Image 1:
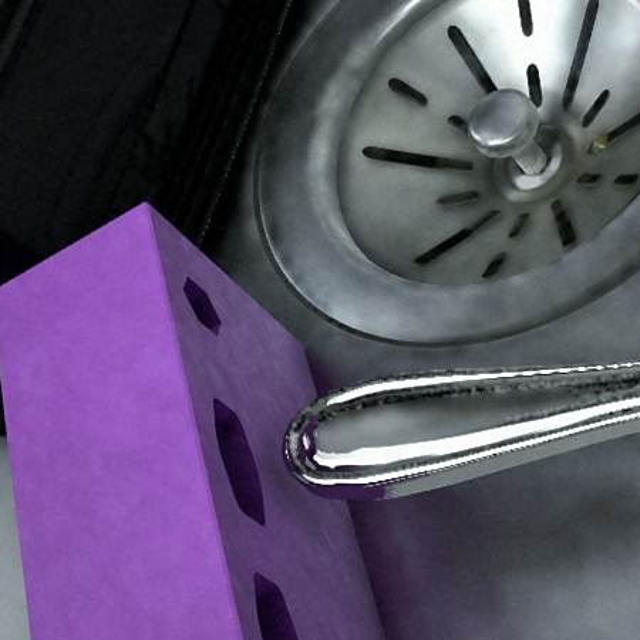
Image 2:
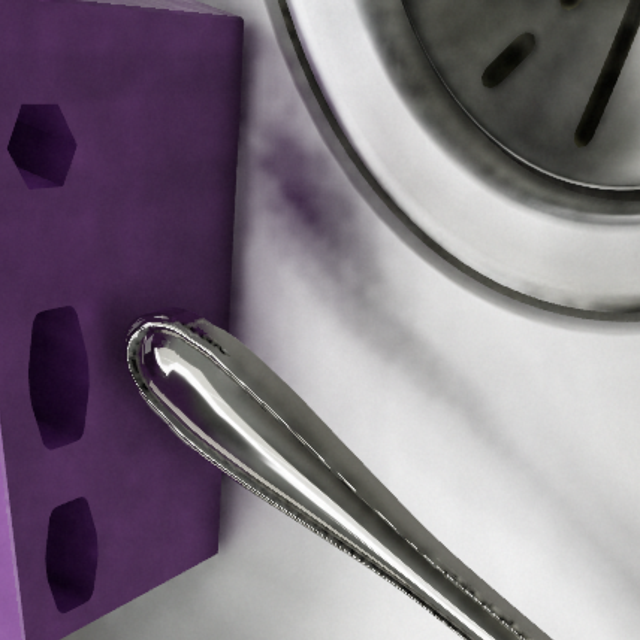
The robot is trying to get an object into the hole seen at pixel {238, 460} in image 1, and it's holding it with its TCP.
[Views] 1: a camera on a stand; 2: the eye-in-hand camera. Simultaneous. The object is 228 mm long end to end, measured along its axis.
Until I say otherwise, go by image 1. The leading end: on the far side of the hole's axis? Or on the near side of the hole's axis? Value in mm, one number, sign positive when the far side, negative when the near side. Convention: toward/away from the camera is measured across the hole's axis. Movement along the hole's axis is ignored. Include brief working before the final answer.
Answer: Image 1: leading end at [288, 452], hole at [238, 460]
Image 2: leading end at [134, 330], hole at [59, 380]
Let g be the gap along the axis, d the offset away from image 1's camera, and s the offset downward in image 1
s ≈ 2.7 mm
In image 1 it looks 7.9 mm out along the axis: 0.94 g + 0.35 d = 7.9
In image 2 it looks -12.8 mm across the axis (down is positive): -0.94 d + 0.33 s = -12.8
Solving: g = 3.0 mm, d = 14.6 mm
Answer: +14.6

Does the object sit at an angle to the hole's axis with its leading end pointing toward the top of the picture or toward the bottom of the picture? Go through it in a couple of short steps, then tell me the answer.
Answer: Leading end at [288, 452]
50 mm back along its center line: [572, 405]
If it were straight, that would be at [547, 310]
The difference has a component of 93.8 px toward the bottom of the picture
At about 6.23 px/mm, that's 93.8 / 6.23 = 15.1 mm
Its tail end leans asin(15.1 / 50) = 18° that way, so its leading end points toward the top of the picture
Answer: Up

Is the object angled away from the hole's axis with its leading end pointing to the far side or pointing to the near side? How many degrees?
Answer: Far side, 9°
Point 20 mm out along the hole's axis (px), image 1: [346, 401]
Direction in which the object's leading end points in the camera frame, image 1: [-0.94, 0.18, 0.29]
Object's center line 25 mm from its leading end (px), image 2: [254, 429]
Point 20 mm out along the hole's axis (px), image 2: [159, 428]
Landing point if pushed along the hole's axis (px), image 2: [120, 323]
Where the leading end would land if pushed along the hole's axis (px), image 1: [273, 460]
